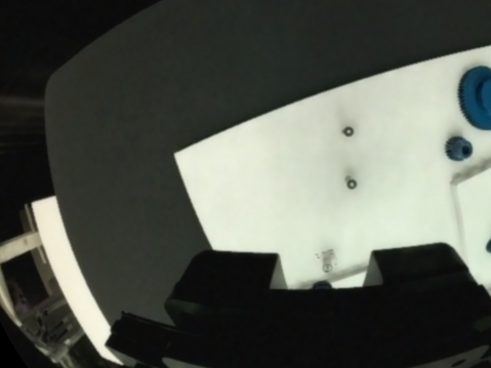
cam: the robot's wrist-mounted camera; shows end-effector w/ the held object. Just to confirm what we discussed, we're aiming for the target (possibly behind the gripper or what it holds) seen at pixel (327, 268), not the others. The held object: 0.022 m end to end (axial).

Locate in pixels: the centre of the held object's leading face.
(322,288)

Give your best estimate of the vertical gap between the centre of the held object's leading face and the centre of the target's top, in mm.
46

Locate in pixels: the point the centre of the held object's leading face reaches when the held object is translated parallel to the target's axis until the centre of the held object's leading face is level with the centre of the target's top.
(321,257)

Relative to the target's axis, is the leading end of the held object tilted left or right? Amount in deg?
Hard to tell from this view: somewhere between 20° left and 10° right. I'd look again from closer, or from another side.

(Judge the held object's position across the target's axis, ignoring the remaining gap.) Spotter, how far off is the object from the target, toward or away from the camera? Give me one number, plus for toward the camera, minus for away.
+11 mm

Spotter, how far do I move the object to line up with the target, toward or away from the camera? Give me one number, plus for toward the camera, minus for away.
-11 mm

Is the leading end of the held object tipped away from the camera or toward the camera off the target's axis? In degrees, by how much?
Hard to tell from this view: probably between 8° toward and 21° away. A closer look or another angle would help.

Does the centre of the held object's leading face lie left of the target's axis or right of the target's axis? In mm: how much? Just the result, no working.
5 mm left
